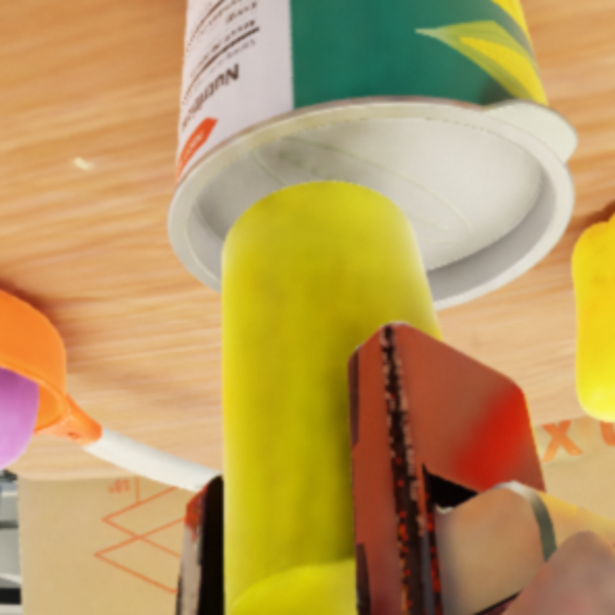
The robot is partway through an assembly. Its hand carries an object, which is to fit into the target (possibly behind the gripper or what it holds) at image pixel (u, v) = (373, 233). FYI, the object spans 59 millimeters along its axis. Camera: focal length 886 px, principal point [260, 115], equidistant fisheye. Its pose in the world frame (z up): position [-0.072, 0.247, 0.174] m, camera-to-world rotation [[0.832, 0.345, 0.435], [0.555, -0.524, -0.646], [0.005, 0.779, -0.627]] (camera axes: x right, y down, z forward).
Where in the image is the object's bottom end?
[319, 257]
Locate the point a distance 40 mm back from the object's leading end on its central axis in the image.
[346, 477]
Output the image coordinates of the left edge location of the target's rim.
[191, 245]
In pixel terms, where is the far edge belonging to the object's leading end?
[327, 324]
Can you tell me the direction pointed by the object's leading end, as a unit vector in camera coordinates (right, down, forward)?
[-0.03, -0.54, 0.84]
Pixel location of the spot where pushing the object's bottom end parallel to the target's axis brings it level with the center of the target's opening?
[317, 219]
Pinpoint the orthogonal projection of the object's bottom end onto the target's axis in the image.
[376, 270]
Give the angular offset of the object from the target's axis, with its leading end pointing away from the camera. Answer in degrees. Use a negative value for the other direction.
18
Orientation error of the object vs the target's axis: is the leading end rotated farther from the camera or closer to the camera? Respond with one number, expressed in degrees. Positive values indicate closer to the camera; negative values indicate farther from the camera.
-18
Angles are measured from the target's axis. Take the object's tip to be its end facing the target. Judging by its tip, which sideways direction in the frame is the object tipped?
Left
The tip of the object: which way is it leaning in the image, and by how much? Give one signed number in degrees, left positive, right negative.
4°
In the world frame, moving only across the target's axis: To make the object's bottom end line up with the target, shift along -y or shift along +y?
+y
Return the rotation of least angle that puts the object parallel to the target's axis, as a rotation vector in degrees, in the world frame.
[16, 9, 0]
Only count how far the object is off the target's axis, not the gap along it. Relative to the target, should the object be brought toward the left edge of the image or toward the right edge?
It should be brought toward the right edge.
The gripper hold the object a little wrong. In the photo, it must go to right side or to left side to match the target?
Right side
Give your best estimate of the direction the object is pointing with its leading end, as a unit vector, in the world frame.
[0.15, -0.28, -0.95]
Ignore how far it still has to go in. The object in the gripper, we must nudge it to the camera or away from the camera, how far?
Away from the camera, 5.6 mm.
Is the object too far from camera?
No
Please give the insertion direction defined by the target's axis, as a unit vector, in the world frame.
[0.00, 0.00, -1.00]
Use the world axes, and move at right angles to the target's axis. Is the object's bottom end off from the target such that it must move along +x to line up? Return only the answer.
Yes
